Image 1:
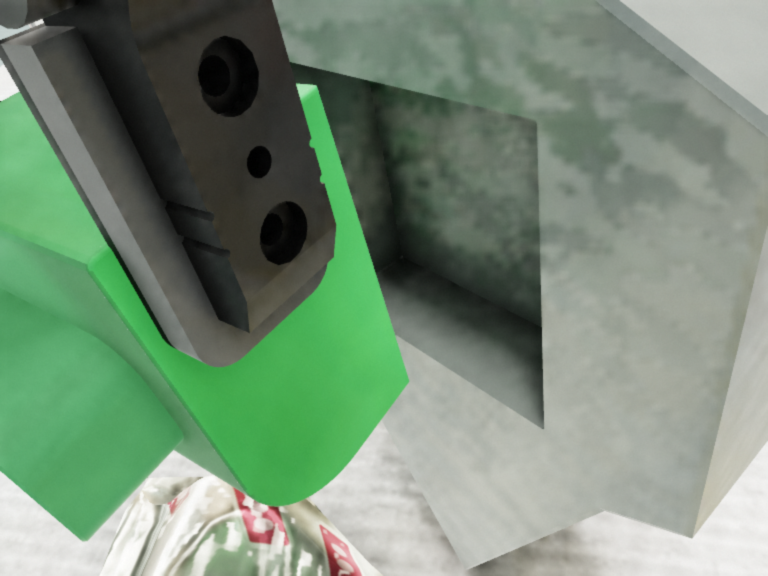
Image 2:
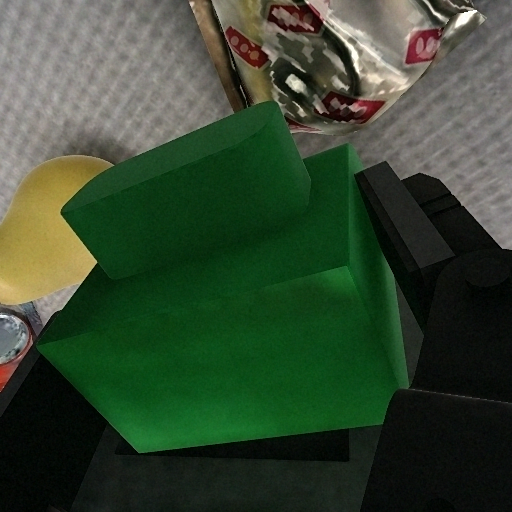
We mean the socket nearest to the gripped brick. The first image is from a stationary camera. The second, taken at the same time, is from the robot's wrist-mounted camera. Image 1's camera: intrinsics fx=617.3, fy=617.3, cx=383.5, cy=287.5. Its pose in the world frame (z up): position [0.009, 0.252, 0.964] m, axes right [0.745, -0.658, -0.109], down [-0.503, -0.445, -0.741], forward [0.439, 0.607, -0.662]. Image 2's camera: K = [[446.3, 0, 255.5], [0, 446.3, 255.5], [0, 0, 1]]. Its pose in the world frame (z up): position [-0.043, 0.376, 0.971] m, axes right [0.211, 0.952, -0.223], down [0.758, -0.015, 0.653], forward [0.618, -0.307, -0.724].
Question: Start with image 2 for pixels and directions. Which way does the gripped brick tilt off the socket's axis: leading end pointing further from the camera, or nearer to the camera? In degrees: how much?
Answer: nearer, 10°
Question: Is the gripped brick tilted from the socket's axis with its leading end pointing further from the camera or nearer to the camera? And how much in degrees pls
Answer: nearer, 10°
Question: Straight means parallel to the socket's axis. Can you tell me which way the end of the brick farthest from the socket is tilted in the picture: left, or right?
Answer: Left
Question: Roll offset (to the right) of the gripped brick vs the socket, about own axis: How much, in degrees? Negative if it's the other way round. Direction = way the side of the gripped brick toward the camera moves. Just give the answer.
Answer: 0
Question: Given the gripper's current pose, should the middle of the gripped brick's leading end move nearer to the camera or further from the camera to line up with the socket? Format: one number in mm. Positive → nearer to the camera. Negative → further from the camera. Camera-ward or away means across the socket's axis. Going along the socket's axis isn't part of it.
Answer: -15.9
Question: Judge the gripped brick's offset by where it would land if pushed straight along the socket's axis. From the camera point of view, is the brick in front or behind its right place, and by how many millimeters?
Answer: In front, 15.9 mm
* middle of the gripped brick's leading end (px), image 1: x=240, y=226
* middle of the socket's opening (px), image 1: x=404, y=239
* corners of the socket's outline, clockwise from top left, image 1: x=271, y=57, x=536, y=120, x=544, y=430, x=339, y=298
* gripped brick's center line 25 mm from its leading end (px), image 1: x=139, y=314
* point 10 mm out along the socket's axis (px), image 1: x=366, y=263
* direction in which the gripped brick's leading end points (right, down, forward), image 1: [0.55, -0.64, 0.53]
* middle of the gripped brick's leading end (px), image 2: x=276, y=334
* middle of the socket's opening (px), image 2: x=242, y=360
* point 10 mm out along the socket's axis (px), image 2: x=234, y=341
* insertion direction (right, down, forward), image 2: [0.21, 0.76, 0.62]
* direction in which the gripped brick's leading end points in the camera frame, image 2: [0.42, 0.77, 0.48]
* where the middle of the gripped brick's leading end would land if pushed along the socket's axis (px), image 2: x=291, y=388
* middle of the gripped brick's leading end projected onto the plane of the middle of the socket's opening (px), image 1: x=342, y=171
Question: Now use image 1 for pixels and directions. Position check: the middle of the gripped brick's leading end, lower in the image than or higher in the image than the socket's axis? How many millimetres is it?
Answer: higher, 18.1 mm
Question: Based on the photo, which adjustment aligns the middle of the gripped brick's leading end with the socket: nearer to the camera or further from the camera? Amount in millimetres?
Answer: nearer, 8.3 mm
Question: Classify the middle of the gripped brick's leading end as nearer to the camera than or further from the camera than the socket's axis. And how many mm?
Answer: further, 8.3 mm
